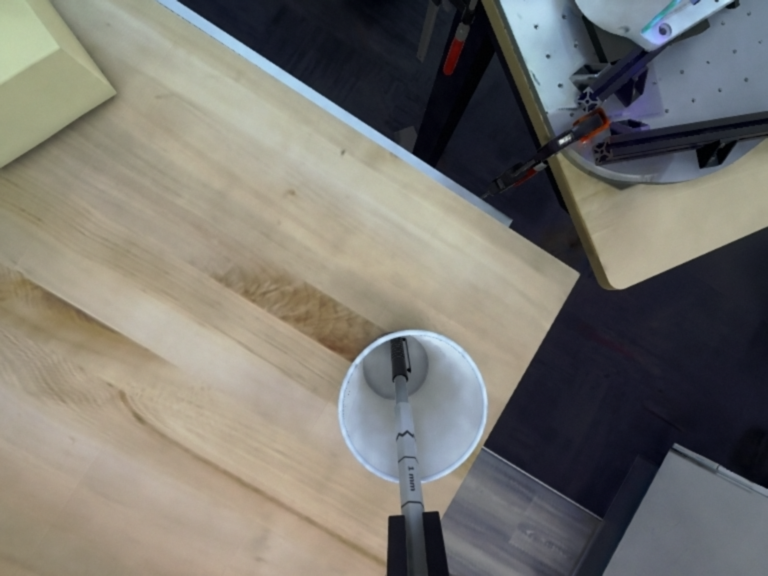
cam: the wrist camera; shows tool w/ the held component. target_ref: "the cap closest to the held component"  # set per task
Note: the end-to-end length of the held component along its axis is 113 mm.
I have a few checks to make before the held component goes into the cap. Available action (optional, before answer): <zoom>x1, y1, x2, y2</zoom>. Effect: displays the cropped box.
<zoom>340, 350, 440, 450</zoom>
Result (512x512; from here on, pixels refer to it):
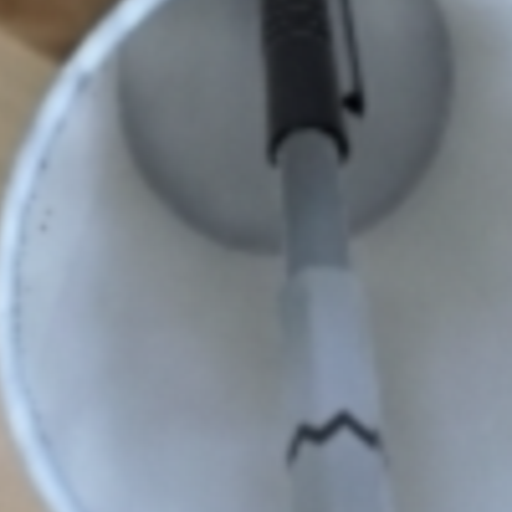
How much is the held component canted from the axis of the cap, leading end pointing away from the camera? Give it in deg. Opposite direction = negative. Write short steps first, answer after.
Leading end at (307, 153)
50 mm back along its center line: (337, 456)
If it were straight, that would be at (341, 488)
The difference has a component of 29.3 px closer to the camera
At about 5.01 px/mm, that's 29.3 / 5.01 = 5.8 mm
Its back end leans asin(5.8 / 50) = 7° that way, so its leading end points farther from the camera
Answer: 7
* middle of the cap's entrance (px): (308, 152)
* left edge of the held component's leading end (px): (277, 156)
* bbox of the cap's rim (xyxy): [274, 128, 342, 176]
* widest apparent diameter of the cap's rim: 69 px
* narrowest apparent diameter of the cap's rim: 48 px
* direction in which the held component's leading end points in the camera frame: [-0.02, -0.40, 0.91]
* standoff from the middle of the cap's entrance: 2.6 mm
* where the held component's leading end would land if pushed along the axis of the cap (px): (306, 139)
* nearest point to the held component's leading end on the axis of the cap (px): (310, 166)
